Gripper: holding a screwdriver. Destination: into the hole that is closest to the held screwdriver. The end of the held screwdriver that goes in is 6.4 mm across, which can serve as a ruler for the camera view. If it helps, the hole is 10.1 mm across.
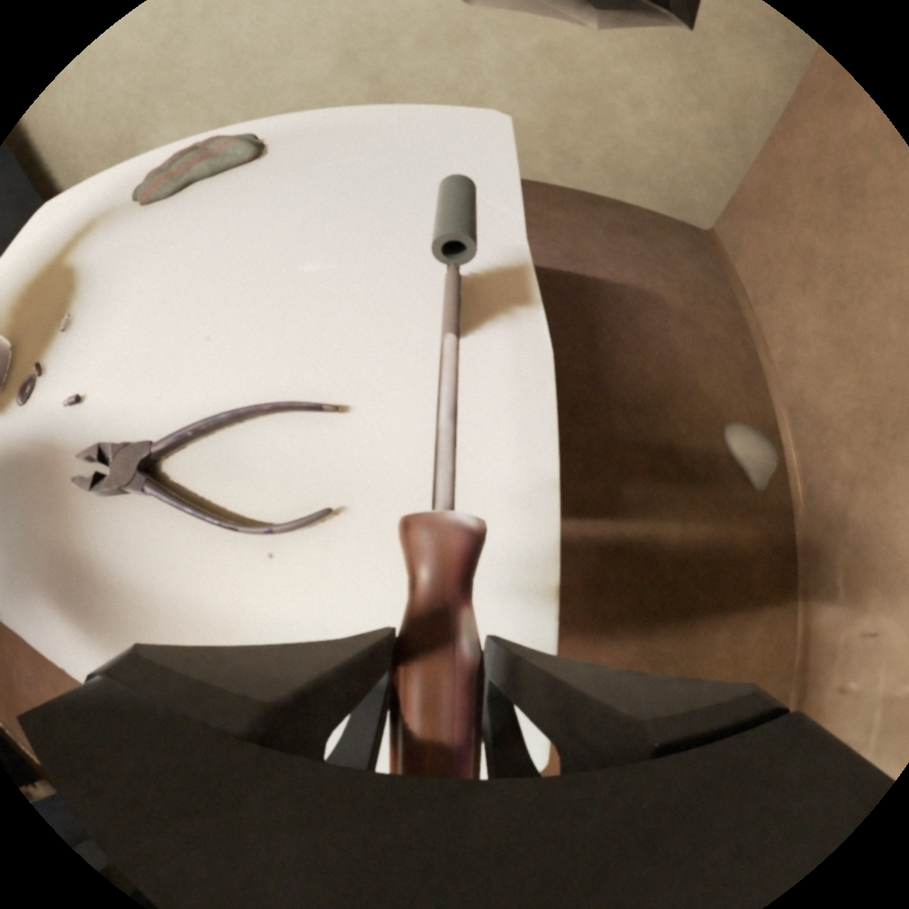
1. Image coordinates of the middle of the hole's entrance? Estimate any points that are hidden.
[454, 250]

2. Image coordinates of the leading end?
[453, 263]

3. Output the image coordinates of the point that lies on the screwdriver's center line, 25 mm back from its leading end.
[451, 308]

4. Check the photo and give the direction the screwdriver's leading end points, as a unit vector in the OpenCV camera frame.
[0.03, -0.93, 0.36]

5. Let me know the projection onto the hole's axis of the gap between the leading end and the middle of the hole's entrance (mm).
4.1 mm

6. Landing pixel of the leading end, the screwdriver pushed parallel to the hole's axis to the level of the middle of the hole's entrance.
[454, 257]

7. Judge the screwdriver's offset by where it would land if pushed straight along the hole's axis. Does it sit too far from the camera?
Yes.

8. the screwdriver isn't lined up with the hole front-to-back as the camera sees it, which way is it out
back, away from the camera

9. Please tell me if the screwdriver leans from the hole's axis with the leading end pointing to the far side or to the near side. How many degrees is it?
far side, 2 degrees

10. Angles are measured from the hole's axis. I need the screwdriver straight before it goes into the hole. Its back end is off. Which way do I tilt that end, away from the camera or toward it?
Away from the camera.

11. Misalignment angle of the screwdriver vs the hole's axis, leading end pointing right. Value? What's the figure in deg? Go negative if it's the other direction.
0
